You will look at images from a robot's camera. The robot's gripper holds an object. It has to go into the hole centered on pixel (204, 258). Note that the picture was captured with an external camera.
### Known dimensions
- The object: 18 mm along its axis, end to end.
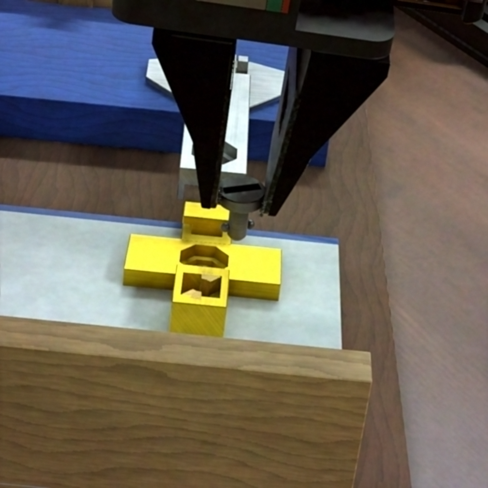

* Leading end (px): [236, 237]
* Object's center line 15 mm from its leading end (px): [240, 197]
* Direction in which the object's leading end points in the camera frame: [-0.09, 0.79, 0.61]
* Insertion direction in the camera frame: [-0.10, 0.83, 0.54]
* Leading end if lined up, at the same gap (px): [206, 231]
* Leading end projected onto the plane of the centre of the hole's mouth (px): [233, 264]
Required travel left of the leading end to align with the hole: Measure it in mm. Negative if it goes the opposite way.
9.1
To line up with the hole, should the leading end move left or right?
Left
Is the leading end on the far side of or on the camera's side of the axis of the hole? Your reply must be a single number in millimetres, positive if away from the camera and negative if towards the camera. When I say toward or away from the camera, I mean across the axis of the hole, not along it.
-1.4
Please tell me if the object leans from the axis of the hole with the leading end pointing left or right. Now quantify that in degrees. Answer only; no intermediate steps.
0°
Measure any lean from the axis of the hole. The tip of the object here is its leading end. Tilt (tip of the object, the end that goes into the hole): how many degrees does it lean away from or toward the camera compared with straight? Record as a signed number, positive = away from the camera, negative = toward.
4°
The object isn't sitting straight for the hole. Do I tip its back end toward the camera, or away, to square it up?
Away
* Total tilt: 4°
